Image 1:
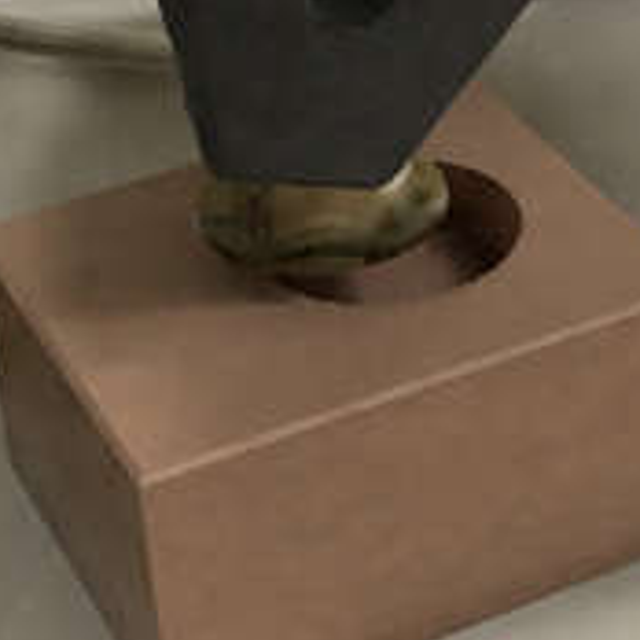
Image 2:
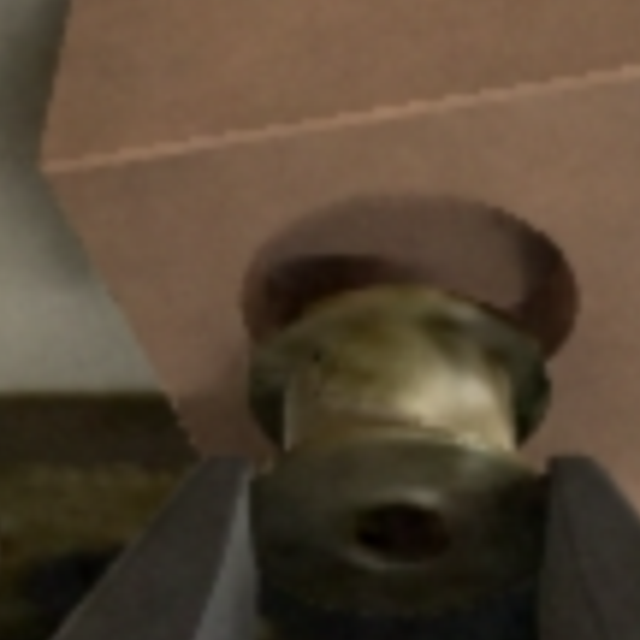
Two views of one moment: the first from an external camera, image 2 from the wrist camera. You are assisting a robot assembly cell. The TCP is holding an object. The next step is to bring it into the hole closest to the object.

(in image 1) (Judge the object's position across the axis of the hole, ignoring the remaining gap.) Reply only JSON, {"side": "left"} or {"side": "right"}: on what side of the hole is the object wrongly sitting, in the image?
{"side": "left"}
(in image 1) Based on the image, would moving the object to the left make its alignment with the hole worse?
Yes
